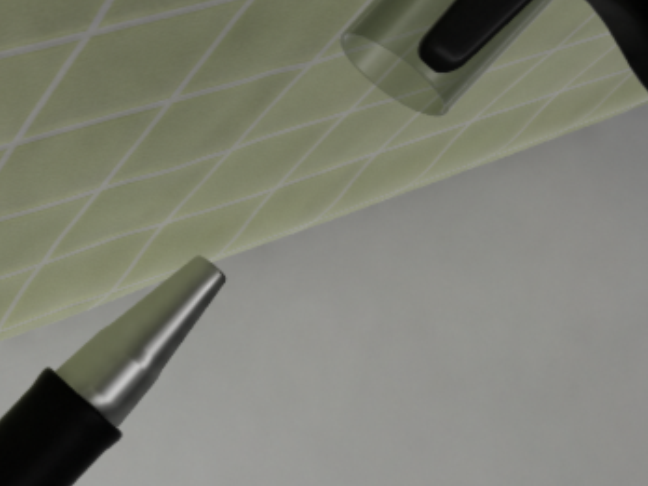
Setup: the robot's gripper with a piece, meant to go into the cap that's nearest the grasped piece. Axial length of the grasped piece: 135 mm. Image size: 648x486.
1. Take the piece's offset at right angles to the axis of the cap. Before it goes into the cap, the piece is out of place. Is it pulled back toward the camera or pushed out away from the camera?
Pushed out
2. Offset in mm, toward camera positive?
-7 mm
